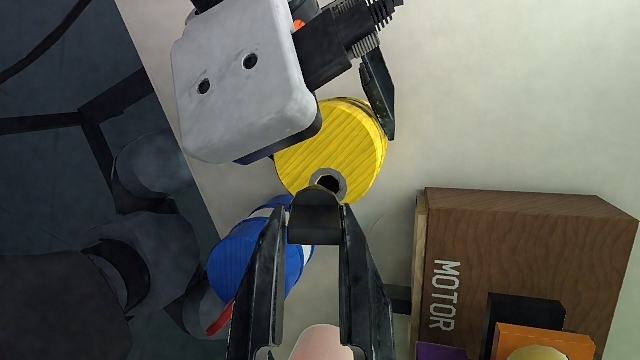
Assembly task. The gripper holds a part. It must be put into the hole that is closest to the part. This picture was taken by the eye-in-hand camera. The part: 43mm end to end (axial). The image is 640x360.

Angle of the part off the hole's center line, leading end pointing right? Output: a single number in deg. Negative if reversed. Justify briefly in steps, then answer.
Leading end at (316, 193)
30 mm back along its center line: (314, 220)
If it were straight, that would be at (296, 216)
The difference has a component of 17.5 px right
At about 2.38 px/mm, that's 17.5 / 2.38 = 7.4 mm
Its tail end leans asin(7.4 / 30) = 14° that way, so its leading end points left
Answer: -14

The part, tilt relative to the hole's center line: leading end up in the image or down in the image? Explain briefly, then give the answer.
Leading end at (316, 193)
30 mm back along its center line: (314, 220)
If it were straight, that would be at (296, 216)
The difference has a component of 3.5 px down in the image
At about 2.29 px/mm, that's 3.5 / 2.29 = 1.5 mm
Its tail end leans asin(1.5 / 30) = 3° that way, so its leading end points up in the image
Answer: Up

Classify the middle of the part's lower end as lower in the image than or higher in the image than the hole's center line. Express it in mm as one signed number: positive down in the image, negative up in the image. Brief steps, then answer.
Leading end at (316, 193), hole at (327, 186)
Gap along the axis ≈ 24.0 mm
Pushed straight in, it lands at (327, 179)
Its miss has a component of 7.0 px up in the image
Scale that way ≈ 1.7 px/mm
Offset = 7.0 / 1.7 = 4.1 mm
Answer: -4.1
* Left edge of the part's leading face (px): (305, 193)
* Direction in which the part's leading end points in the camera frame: [0.01, -0.33, 0.94]
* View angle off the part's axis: 22°
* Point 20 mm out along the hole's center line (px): (318, 198)
